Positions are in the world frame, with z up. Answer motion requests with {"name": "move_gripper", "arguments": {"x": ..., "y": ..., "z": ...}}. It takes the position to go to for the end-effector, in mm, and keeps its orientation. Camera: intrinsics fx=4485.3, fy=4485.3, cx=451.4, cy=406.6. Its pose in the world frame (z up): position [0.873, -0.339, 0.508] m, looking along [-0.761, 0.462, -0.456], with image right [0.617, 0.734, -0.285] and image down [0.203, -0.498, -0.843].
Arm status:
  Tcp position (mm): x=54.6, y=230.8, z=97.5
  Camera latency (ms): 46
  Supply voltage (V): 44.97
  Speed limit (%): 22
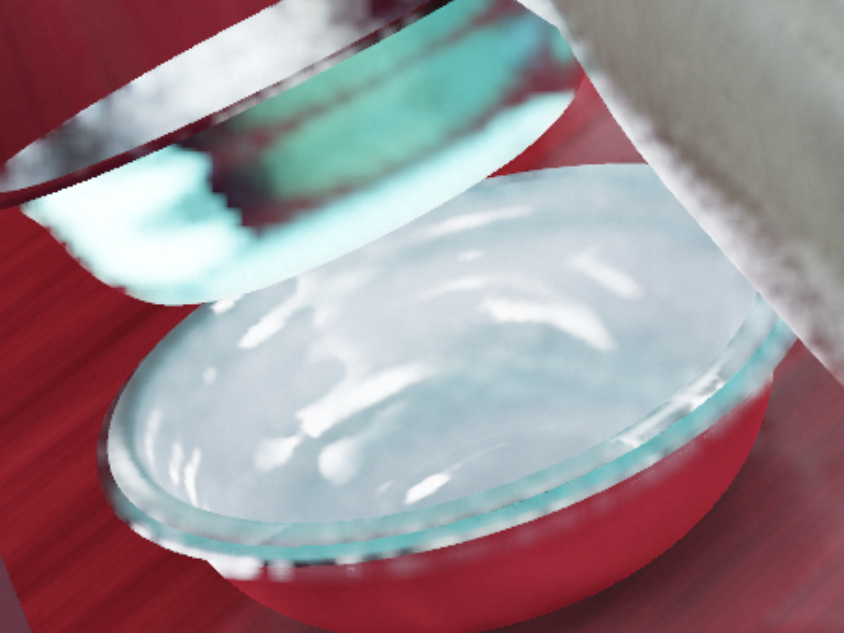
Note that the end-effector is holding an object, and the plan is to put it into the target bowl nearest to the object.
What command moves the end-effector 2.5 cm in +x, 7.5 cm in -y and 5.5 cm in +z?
{"name": "move_gripper", "arguments": {"x": 79.6, "y": 155.8, "z": 152.5}}
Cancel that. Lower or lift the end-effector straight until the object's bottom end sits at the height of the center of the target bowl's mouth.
{"name": "move_gripper", "arguments": {"x": 54.6, "y": 230.8, "z": 59.5}}
